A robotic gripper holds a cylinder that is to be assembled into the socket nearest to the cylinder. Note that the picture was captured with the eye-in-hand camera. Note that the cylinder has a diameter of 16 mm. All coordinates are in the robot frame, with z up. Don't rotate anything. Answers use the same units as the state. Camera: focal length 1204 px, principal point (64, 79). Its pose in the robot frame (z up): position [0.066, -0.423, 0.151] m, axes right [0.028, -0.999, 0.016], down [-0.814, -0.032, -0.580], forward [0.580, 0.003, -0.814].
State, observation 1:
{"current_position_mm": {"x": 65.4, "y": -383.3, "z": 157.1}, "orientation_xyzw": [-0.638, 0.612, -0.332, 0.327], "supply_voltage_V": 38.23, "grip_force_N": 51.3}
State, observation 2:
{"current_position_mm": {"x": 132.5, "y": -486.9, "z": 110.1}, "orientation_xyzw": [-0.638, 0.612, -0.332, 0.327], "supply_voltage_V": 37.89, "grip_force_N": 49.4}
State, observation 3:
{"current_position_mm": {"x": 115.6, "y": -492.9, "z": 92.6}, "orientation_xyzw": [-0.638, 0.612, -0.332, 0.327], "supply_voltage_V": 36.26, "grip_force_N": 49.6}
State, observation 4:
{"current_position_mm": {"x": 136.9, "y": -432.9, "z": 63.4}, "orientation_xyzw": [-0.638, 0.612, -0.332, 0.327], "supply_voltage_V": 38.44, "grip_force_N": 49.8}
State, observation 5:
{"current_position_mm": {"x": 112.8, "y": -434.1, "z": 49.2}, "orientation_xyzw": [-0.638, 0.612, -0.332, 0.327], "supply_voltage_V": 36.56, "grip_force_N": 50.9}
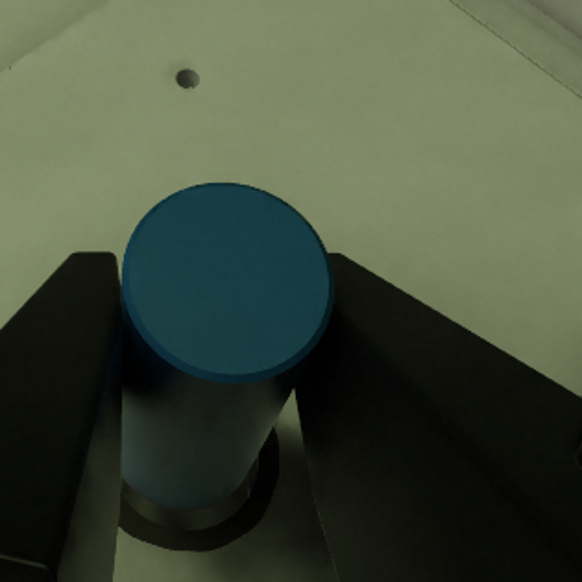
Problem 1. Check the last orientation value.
[-0.638, 0.612, -0.332, 0.327]
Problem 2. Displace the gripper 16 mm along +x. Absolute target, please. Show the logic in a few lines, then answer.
Now at {"x": 112.8, "y": -434.1, "z": 49.2}
Move by {"x": 16.0, "y": 0.0, "z": 0.0}
x: 112.8 + 16.0 = 128.8
y: -434.1 + 0.0 = -434.1
z: 49.2 + 0.0 = 49.2
=> {"x": 128.8, "y": -434.1, "z": 49.2}
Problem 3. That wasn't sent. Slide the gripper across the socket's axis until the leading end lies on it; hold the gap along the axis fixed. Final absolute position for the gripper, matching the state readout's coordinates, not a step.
{"x": 112.5, "y": -434.7, "z": 49.2}
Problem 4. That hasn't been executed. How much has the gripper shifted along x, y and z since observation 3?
{"x": -2.8, "y": 58.8, "z": -43.4}
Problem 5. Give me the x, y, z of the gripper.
{"x": 112.8, "y": -434.1, "z": 49.2}
